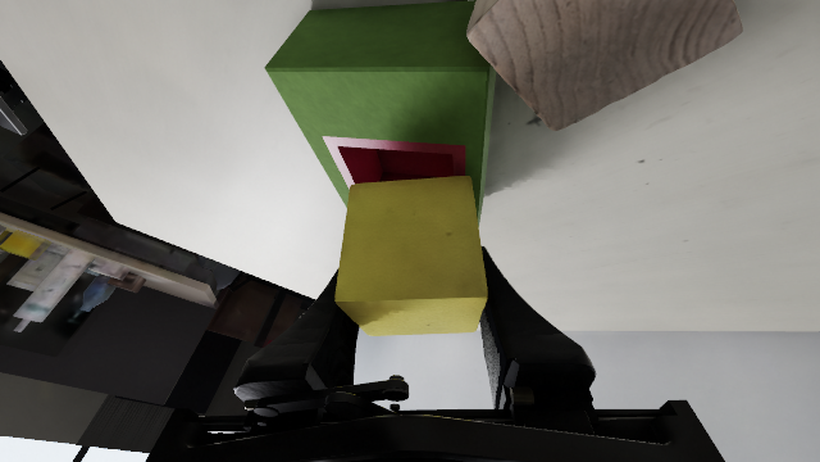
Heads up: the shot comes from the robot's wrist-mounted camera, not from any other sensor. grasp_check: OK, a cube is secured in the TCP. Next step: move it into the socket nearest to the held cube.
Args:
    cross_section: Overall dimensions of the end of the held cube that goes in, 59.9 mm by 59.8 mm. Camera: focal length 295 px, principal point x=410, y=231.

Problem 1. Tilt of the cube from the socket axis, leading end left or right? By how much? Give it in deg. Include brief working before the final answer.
Leading end at x=414, y=214
50 mm back along its center line: x=415, y=299
If it were straight, that would be at x=391, y=298
The difference has a component of 23.6 px right
At about 2.04 px/mm, that's 23.6 / 2.04 = 11.6 mm
Its back end leans asin(11.6 / 50) = 13° that way, so its leading end points left
Final answer: left, 13°
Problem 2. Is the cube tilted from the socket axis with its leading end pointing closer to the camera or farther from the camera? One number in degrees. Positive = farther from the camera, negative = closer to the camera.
6
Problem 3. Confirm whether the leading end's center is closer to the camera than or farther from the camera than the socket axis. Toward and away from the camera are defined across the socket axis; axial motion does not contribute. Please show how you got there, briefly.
Leading end at x=414, y=214, socket at x=402, y=188
Gap along the axis ≈ 11.6 mm
Pushed straight in, it lands at x=419, y=198
Its miss has a component of 4.0 px farther from the camera
Scale that way ≈ 0.98 px/mm
Offset = 4.0 / 0.98 = 4.1 mm
Final answer: farther
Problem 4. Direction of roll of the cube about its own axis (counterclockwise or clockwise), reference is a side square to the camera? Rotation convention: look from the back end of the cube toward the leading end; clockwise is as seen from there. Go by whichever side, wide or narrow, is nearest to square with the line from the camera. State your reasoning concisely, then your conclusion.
Across its leading end, its midline runs from x=363, y=217 to x=467, y=210
Square to the camera, that would run from x=362, y=215 to x=467, y=213
So it's rolled about 5° counterclockwise
Final answer: counterclockwise
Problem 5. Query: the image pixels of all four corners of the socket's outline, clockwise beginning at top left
x=336, y=145, x=452, y=154, x=455, y=222, x=368, y=211
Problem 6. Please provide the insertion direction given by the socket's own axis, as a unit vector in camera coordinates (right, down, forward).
[0.24, -0.85, 0.46]
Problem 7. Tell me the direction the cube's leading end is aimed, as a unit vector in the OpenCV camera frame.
[0.00, -0.85, 0.53]
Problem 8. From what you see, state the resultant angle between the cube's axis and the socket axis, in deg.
15°
